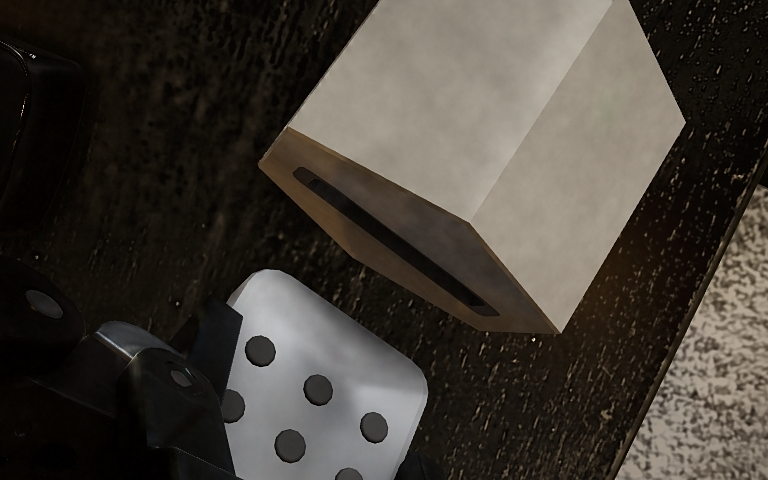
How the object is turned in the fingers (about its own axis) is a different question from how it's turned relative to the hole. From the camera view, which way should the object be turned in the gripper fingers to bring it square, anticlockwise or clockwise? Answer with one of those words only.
clockwise

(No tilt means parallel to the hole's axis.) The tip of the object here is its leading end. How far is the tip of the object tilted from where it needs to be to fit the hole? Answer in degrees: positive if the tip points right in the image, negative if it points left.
-6°

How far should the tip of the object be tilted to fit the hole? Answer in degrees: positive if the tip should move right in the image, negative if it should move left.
+6°

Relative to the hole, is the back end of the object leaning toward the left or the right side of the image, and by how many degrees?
Toward the right side, 6 degrees

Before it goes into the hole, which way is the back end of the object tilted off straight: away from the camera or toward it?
The back end is tilted 24° toward the camera.

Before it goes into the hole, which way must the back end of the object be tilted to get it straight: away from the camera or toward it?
The back end must be tilted 24° away from the camera.

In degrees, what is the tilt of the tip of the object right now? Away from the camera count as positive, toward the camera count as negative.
+24°

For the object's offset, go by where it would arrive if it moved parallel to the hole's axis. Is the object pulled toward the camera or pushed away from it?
pulled
